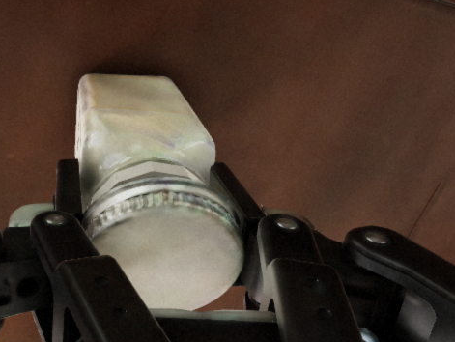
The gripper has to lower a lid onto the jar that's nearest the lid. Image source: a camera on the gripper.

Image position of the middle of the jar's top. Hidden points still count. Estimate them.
(154, 232)
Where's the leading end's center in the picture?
(155, 238)
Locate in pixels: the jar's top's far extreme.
(170, 286)
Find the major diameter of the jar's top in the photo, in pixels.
135 px
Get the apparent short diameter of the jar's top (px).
115 px
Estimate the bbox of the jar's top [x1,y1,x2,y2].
[87, 172, 222, 288]
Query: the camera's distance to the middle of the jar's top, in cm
15.4 cm
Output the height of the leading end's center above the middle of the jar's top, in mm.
5.7 mm
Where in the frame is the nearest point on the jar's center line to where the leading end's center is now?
(158, 244)
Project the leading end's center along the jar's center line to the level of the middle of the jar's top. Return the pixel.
(152, 227)
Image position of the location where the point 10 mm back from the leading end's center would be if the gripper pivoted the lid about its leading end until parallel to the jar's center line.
(161, 260)
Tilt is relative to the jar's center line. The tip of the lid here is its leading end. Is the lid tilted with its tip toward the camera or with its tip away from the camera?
It's tilted 12° with its tip toward the camera.
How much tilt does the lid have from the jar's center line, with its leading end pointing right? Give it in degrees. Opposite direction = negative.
4
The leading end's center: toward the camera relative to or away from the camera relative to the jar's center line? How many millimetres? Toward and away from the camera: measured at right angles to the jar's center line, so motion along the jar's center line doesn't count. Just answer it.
Toward, 1.8 mm
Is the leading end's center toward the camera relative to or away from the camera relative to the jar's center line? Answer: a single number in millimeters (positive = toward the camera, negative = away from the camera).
1.8
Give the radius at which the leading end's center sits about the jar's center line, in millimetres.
1.8 mm
